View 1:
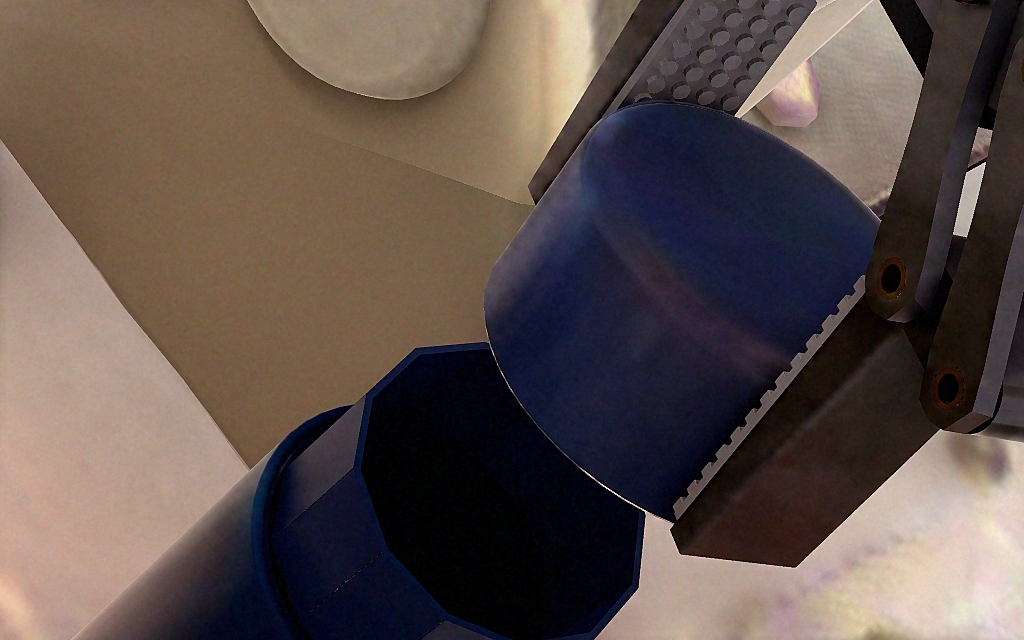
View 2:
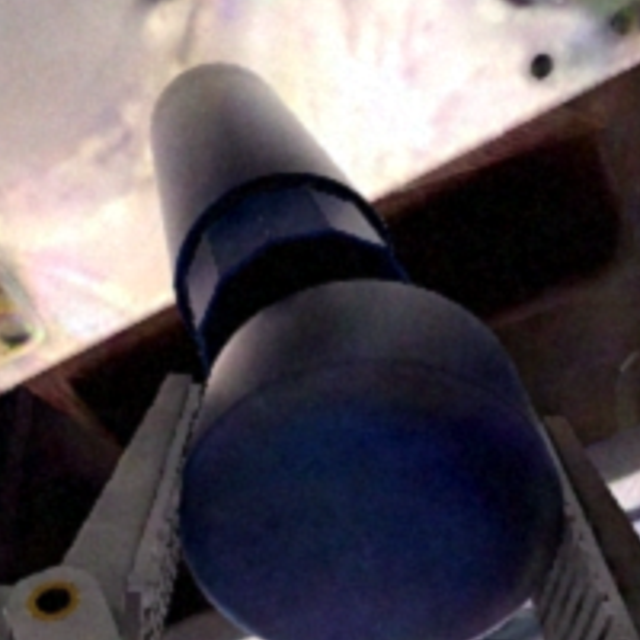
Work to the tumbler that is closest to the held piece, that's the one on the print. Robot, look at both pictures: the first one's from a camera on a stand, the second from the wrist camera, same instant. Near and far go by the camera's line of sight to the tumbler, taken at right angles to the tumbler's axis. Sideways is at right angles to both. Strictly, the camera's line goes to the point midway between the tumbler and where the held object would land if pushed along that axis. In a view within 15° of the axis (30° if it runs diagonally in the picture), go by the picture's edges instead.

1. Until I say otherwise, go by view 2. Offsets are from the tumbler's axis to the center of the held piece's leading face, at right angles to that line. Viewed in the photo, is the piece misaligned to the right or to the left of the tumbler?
Right

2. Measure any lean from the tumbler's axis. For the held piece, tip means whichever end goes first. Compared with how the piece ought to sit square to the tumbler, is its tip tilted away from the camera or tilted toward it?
Away from the camera

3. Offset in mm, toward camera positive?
3 mm

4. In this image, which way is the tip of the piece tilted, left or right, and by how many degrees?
Right, 12 degrees
